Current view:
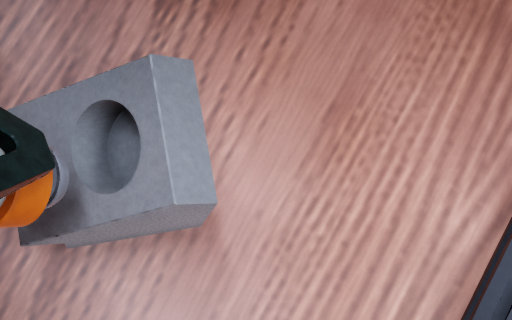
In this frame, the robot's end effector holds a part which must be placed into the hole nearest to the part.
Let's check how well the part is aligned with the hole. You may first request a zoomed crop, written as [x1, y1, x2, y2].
[0, 20, 260, 280]
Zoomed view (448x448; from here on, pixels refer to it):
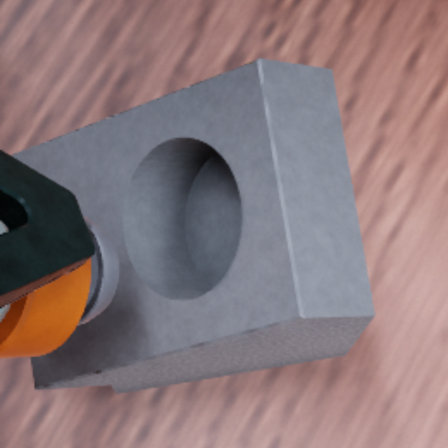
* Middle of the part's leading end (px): [87, 270]
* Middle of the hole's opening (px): [181, 219]
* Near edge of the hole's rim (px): [242, 219]
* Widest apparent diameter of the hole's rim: 163 px
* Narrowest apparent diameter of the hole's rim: 119 px
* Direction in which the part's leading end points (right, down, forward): [0.59, 0.02, 0.81]
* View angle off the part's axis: 47 degrees
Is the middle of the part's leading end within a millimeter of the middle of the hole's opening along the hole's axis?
No
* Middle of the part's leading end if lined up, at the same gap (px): [85, 215]
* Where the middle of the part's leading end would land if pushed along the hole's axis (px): [183, 270]
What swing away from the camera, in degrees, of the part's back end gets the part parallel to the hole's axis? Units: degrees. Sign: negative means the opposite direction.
-1
